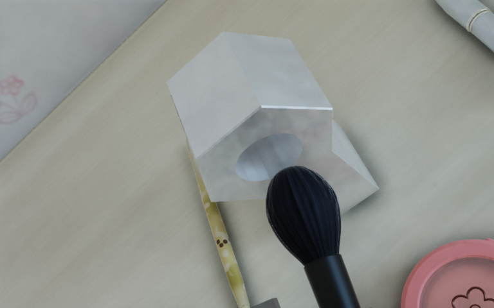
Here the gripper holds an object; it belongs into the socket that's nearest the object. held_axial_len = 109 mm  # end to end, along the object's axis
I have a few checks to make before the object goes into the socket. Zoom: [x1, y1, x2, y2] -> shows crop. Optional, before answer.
[200, 58, 450, 308]
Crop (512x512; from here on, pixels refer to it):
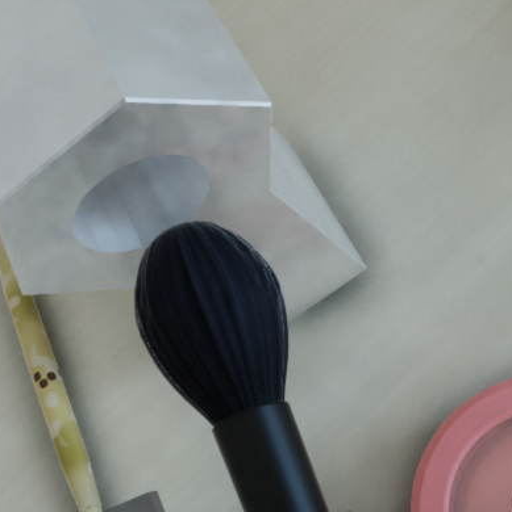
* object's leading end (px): [177, 229]
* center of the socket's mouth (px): [142, 205]
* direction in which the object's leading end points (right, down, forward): [-0.31, -0.86, 0.40]
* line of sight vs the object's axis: 69 degrees
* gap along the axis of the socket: 5 mm
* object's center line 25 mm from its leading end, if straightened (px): [231, 335]
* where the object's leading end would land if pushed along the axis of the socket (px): [168, 210]
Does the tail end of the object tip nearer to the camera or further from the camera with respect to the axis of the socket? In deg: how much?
11 degrees further
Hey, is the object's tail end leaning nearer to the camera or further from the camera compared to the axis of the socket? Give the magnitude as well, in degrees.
11 degrees further
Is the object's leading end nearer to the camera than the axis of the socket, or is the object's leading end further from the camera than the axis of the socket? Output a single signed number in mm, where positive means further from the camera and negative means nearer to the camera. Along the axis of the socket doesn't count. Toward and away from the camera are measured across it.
+6
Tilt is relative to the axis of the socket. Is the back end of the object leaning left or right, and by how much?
Left, 5°
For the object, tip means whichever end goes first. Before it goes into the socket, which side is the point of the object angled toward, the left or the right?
It's angled toward the right.
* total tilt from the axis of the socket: 12 degrees
